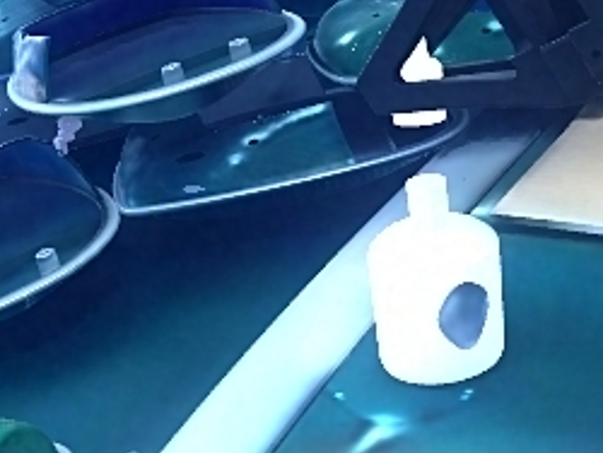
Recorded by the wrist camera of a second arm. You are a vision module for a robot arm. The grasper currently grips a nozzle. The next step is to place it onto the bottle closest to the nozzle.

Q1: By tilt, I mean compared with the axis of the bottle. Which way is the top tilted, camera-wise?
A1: Away from the camera.

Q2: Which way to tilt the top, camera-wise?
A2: Toward the camera.
